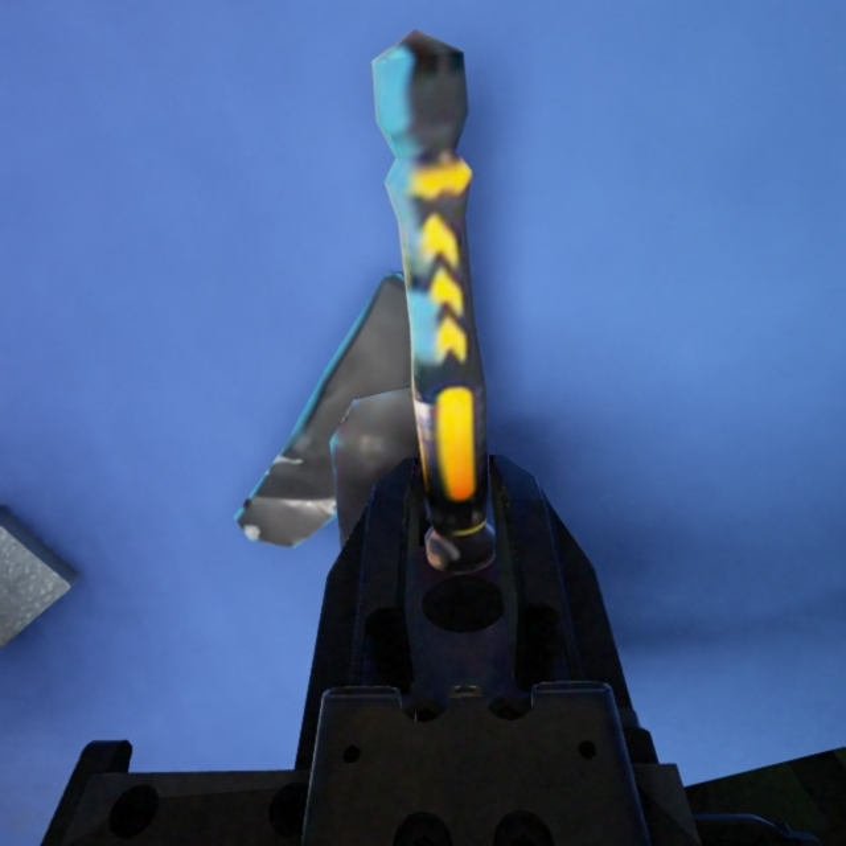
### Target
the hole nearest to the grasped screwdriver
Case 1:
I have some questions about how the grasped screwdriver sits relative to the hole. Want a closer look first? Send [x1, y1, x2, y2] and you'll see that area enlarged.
[280, 320, 630, 670]
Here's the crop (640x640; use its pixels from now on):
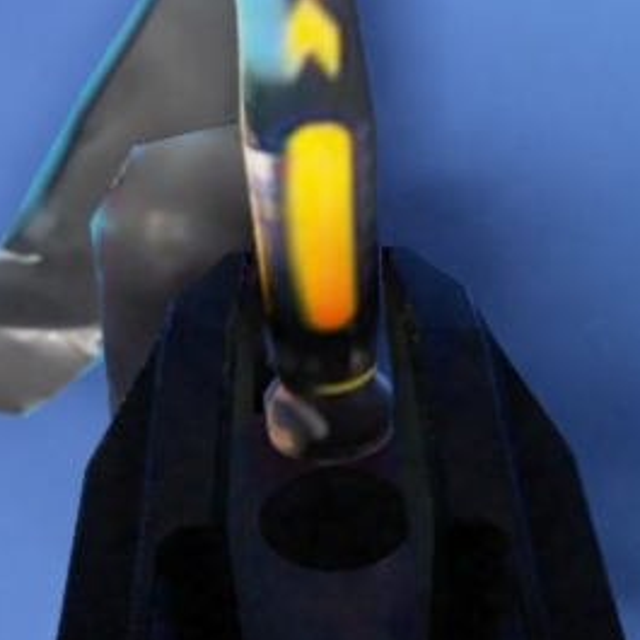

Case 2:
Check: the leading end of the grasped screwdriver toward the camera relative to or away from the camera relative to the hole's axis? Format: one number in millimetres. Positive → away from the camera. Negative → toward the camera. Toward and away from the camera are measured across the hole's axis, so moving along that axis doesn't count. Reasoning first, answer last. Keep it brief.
Leading end at [330, 428], hole at [335, 516]
Gap along the axis ≈ 6.8 mm
Pushed straight in, it lands at [332, 458]
Its miss has a component of 58.7 px away from the camera
Scale that way ≈ 5.45 px/mm
Offset = 58.7 / 5.45 = 10.8 mm
=> +10.8
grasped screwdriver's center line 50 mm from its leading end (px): [307, 152]
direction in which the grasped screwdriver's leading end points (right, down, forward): [0.10, 0.81, 0.59]
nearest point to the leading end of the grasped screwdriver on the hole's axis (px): [334, 486]
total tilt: 1°
